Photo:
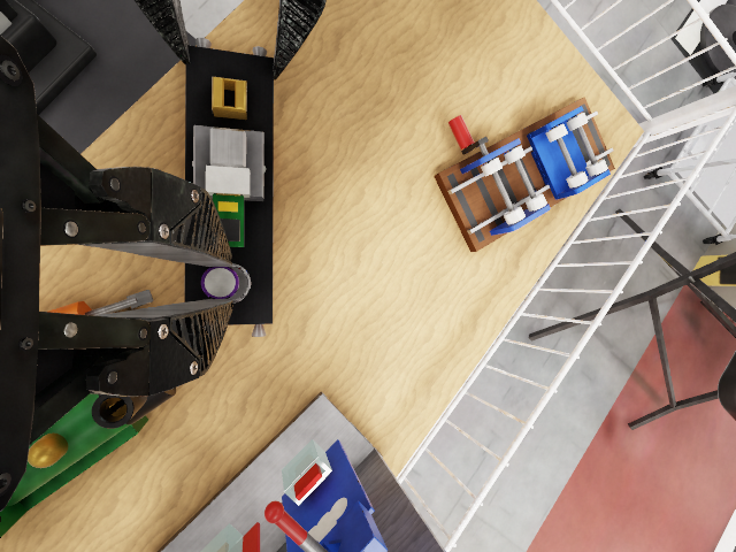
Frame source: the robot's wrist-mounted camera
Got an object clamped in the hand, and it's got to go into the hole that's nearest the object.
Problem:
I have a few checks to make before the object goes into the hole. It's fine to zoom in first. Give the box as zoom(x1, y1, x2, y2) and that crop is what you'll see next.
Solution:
zoom(150, 220, 270, 340)
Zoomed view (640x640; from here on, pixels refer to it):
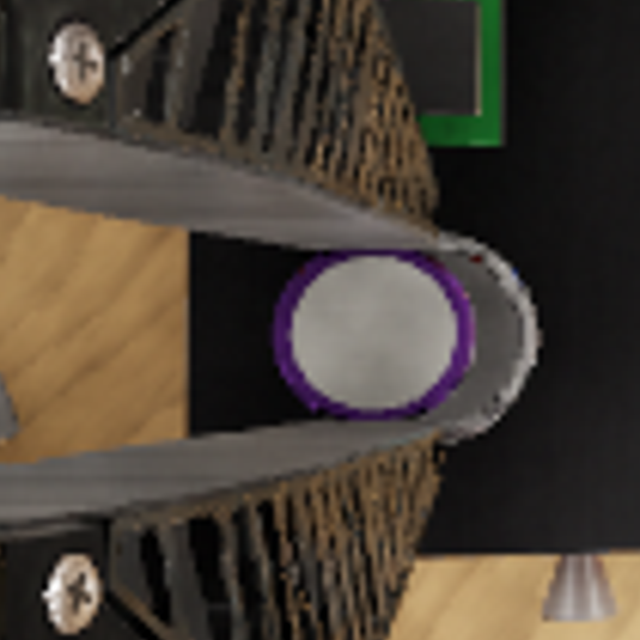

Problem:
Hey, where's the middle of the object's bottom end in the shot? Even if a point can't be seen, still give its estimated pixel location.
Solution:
[380, 334]

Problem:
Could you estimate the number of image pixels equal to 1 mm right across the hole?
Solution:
10.0

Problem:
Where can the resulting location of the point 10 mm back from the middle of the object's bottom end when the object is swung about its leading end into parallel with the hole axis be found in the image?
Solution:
[370, 335]

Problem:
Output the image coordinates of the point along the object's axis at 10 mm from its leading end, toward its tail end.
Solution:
[374, 333]

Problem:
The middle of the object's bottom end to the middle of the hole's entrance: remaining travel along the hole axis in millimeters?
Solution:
Can't tell exactly from nearly end-on: roughly 0 to 21 mm. A look from the side would help.

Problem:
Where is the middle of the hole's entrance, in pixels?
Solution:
[422, 337]

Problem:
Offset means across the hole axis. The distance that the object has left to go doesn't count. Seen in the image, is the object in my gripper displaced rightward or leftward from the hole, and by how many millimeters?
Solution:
Leftward, 3.1 mm

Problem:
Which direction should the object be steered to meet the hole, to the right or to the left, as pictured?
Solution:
It should be steered to the right.

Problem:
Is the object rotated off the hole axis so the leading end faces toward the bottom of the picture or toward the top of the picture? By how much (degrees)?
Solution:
down, 1 degree
